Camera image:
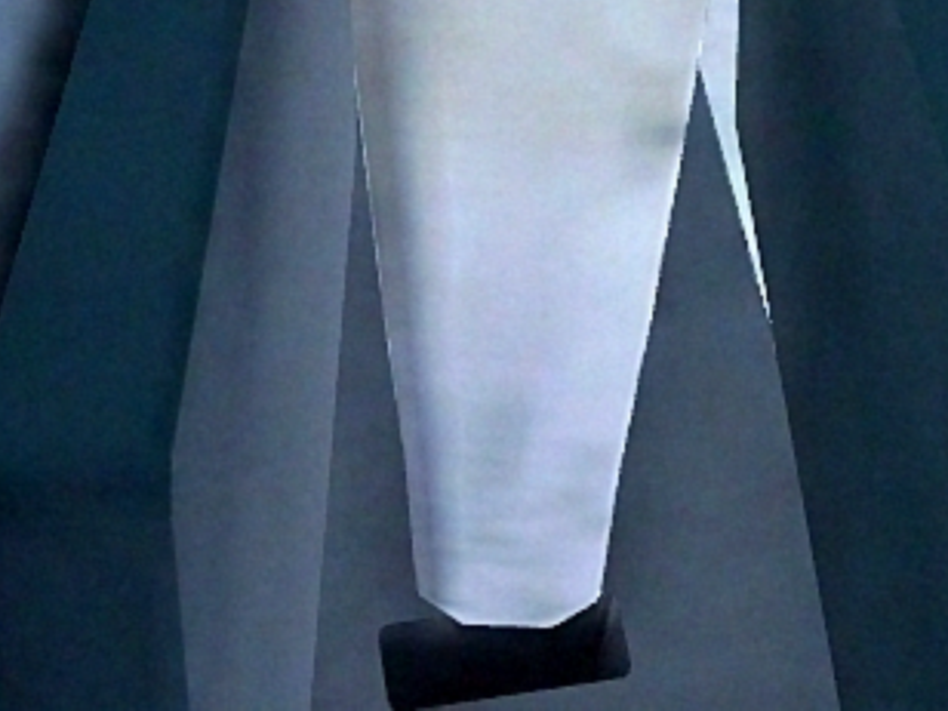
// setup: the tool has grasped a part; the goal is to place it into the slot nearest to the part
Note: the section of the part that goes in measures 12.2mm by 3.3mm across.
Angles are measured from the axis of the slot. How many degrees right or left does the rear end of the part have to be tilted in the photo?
3° right.
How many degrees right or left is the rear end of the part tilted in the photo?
3° left.
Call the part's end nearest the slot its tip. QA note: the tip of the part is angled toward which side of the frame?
Right
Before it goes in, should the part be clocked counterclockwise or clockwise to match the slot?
counterclockwise
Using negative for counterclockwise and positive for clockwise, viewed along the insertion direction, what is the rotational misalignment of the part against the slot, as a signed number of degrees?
+12°
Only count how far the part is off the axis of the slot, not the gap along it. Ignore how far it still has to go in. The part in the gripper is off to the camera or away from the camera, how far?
To the camera, 1.7 mm.
